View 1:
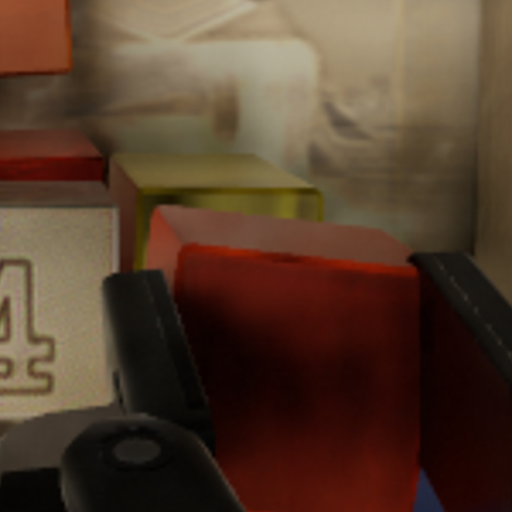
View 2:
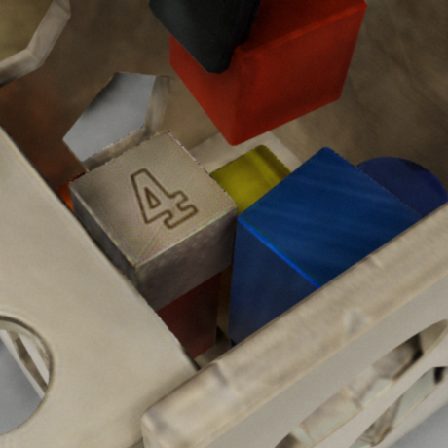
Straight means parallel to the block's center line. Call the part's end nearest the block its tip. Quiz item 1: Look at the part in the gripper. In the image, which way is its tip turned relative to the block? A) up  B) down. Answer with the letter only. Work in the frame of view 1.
A

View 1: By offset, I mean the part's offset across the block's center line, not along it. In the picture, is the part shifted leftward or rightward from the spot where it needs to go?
It's shifted leftward.

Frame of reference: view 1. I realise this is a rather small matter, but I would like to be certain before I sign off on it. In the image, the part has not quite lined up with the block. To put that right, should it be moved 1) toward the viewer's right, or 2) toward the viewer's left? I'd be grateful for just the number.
1

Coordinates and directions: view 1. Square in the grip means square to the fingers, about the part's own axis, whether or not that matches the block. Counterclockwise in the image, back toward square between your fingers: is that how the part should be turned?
Yes

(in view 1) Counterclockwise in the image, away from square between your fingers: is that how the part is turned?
No

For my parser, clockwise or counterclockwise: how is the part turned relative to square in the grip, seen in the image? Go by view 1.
clockwise

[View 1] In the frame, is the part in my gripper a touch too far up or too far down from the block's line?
up

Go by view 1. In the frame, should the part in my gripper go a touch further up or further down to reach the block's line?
down

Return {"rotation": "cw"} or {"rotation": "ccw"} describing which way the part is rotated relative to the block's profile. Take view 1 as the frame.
{"rotation": "cw"}

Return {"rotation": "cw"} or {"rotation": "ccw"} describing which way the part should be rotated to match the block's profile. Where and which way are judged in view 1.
{"rotation": "ccw"}
